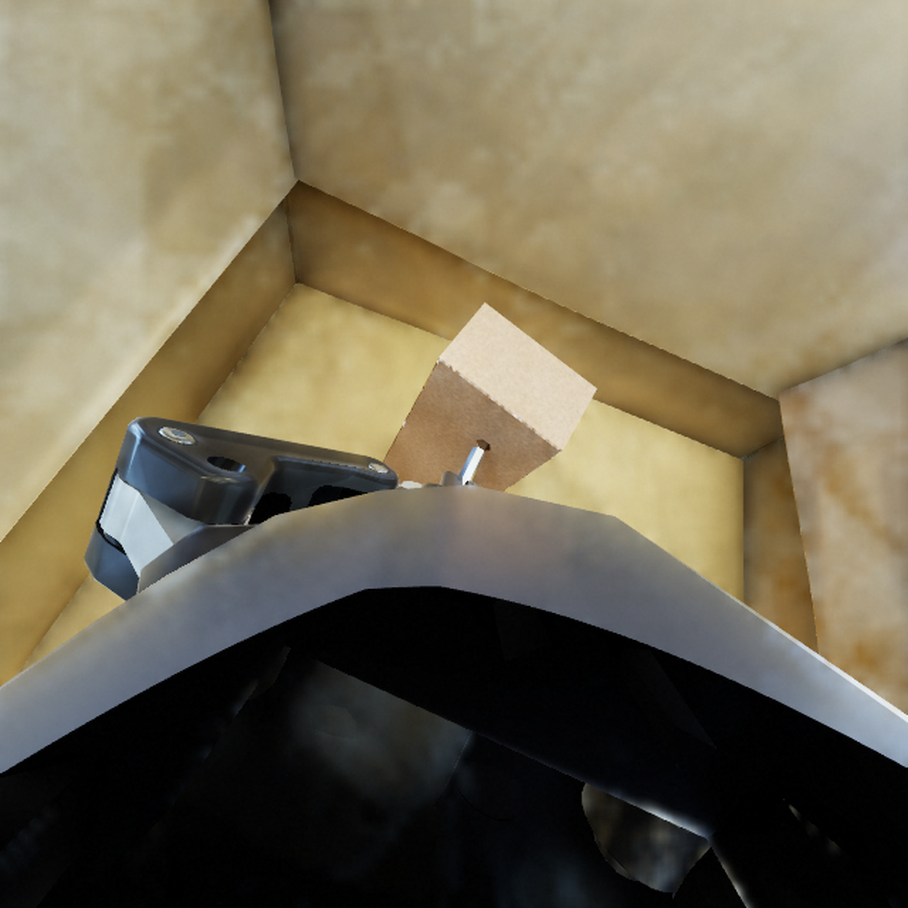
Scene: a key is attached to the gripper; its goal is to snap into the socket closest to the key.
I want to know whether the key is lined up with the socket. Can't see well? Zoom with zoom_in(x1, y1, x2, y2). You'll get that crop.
zoom_in(370, 380, 520, 530)
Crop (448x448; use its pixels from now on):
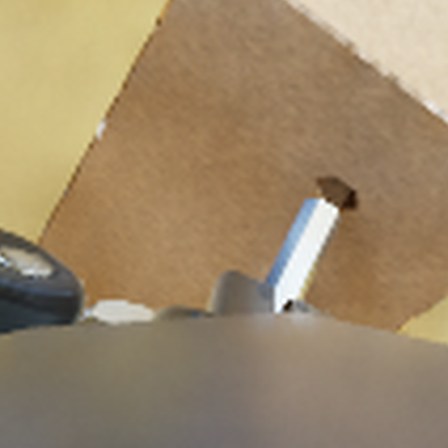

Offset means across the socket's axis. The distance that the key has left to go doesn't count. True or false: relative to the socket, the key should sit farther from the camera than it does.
True

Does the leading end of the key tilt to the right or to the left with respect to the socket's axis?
Left

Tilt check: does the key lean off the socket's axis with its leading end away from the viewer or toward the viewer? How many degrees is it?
Toward, 8°

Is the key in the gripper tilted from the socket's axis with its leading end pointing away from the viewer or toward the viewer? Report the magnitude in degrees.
Toward, 8°

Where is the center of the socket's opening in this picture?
(336, 192)

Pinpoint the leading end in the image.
(324, 207)

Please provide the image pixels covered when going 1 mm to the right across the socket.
7.6

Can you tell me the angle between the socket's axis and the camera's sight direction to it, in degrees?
59°

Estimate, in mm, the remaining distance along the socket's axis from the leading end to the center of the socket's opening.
3.9 mm

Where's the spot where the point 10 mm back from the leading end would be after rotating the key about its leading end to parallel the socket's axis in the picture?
(286, 264)

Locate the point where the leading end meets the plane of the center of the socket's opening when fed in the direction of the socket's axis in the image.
(338, 186)
